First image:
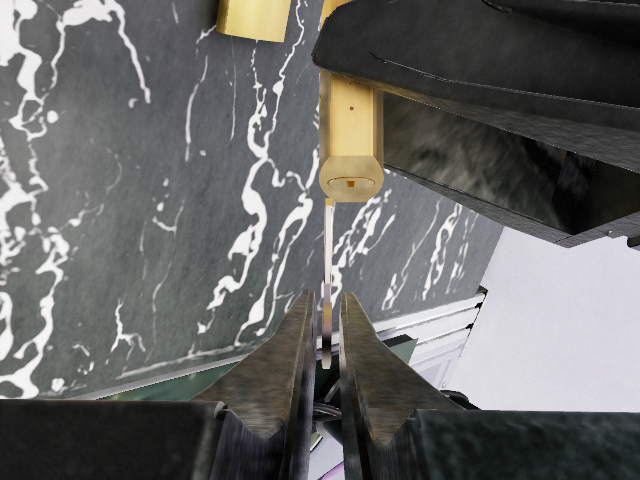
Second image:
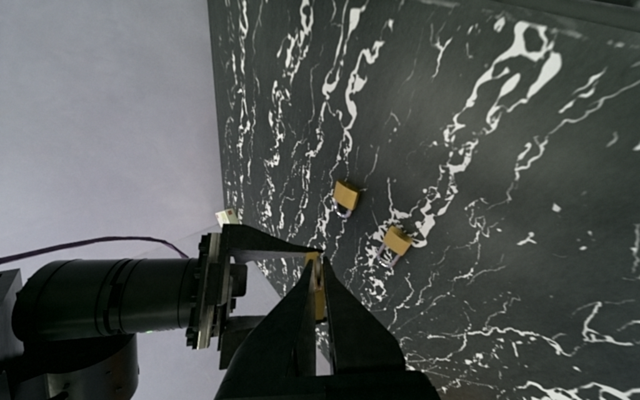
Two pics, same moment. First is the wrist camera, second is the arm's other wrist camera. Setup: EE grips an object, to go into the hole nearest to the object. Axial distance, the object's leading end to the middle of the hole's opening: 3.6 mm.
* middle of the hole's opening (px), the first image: (351, 183)
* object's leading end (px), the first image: (328, 198)
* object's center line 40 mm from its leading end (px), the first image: (326, 360)
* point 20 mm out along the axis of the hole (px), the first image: (350, 265)
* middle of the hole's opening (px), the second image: (314, 284)
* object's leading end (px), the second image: (321, 283)
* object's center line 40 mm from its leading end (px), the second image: (318, 270)
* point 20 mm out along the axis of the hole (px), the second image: (312, 283)
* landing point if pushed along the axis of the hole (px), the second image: (321, 283)
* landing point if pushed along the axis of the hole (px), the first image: (329, 183)
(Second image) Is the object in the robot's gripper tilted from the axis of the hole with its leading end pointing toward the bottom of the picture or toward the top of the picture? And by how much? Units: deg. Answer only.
down, 9 deg
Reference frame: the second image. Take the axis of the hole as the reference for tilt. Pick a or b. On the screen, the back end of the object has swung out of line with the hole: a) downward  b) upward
b
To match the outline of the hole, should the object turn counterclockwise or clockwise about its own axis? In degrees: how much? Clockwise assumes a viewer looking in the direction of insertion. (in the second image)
Unclear from this view: somewhere between 5 deg clockwise and 26 deg counterclockwise. A closer look or another angle would help.
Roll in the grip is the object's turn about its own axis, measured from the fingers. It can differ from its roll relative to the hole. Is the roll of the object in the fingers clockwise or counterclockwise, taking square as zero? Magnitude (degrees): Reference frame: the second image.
Hard to tell from this view: somewhere between 16 deg clockwise and 16 deg counterclockwise. A closer look or another angle would help.
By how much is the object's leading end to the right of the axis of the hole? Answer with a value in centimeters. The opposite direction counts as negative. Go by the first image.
-0.54
